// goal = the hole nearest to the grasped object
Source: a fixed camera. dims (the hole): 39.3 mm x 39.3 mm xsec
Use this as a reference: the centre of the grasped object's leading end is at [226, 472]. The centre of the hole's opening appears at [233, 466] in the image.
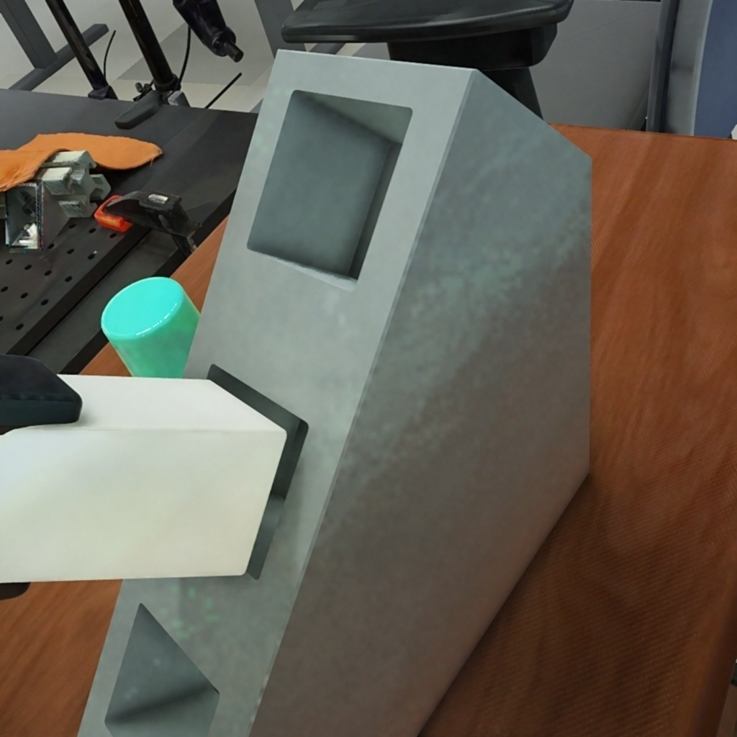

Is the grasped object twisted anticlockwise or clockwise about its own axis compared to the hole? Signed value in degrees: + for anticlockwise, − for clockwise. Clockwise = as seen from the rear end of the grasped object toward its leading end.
2
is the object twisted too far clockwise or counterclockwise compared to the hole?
counterclockwise
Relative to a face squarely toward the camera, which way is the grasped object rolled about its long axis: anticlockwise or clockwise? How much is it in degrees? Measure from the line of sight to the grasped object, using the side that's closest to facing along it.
clockwise, 24°
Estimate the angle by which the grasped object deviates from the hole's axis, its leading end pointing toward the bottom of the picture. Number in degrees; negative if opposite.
2
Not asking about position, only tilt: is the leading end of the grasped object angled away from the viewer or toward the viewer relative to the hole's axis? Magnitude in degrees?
toward, 4°
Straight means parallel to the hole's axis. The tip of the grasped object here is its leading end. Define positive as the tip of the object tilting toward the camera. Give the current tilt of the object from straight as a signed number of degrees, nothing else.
4
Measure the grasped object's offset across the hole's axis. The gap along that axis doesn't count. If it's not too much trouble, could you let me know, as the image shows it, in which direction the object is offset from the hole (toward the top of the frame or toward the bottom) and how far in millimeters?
Toward the bottom of the frame, 1.3 mm
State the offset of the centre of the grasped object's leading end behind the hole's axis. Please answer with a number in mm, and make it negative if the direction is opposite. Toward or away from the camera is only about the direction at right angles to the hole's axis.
-1.8
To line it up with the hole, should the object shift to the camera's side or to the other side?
the other side
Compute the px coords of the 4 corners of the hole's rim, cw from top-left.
[211, 362], [310, 424], [258, 582], [169, 501]
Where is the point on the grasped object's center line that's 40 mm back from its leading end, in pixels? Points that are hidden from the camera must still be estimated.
[54, 471]
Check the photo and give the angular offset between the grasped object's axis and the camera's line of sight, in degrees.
56°
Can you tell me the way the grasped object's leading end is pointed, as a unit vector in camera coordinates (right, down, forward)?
[0.70, 0.11, 0.71]
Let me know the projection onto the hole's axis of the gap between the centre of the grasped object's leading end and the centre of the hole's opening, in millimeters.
3.5 mm
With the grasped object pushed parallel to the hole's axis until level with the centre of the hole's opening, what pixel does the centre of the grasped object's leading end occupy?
[238, 471]
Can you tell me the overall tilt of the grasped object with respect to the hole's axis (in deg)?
4°
